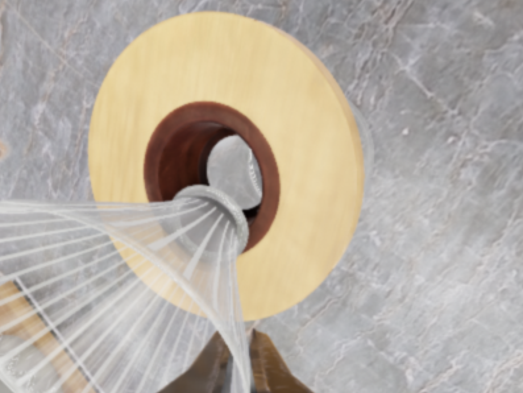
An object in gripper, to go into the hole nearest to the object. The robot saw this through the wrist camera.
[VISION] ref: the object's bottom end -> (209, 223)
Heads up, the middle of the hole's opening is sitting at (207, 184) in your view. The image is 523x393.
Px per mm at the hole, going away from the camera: 2.2
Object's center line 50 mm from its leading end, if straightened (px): (132, 262)
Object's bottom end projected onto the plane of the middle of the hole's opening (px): (219, 218)

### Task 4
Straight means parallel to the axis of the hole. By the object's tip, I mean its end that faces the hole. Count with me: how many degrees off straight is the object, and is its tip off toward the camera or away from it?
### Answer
4 degrees, toward the camera.

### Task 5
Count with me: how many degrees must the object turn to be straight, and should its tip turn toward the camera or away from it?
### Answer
4 degrees, away from the camera.

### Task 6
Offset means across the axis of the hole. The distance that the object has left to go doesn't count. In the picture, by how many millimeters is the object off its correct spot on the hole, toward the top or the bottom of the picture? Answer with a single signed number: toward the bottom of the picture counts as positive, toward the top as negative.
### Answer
+14 mm

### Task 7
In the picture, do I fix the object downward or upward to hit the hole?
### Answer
Fix it upward in the picture.
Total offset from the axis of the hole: 14 mm
